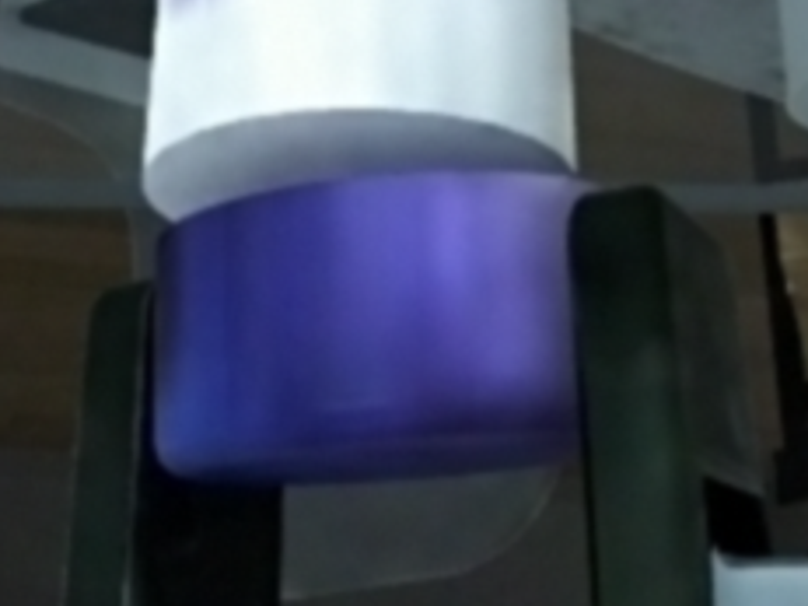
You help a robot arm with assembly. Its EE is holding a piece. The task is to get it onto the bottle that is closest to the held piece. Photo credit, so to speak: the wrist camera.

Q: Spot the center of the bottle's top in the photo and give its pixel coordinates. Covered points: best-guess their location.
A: (361, 192)
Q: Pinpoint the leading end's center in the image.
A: (398, 230)
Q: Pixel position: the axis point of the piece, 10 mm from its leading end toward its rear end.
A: (404, 353)
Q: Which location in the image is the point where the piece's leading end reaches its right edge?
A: (634, 216)
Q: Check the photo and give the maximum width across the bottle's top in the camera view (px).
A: 435 px
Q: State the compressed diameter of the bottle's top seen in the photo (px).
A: 150 px
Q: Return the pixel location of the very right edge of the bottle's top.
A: (577, 192)
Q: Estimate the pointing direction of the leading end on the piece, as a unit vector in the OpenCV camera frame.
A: [-0.08, -0.92, 0.39]
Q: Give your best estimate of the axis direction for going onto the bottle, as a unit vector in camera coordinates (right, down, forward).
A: [-0.03, -0.88, 0.48]
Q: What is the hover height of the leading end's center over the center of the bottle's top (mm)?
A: 3 mm
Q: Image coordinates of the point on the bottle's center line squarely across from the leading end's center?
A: (361, 228)
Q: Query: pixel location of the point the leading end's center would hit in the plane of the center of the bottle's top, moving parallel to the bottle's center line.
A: (398, 194)
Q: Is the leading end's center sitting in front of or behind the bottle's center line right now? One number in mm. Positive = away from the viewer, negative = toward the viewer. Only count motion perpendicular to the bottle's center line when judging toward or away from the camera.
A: 0
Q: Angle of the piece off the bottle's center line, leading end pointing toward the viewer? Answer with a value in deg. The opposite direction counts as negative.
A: 5.3
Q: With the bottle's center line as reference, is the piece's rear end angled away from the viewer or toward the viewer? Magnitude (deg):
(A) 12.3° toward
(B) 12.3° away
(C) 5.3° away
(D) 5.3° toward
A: C
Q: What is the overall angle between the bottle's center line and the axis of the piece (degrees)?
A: 6.3°
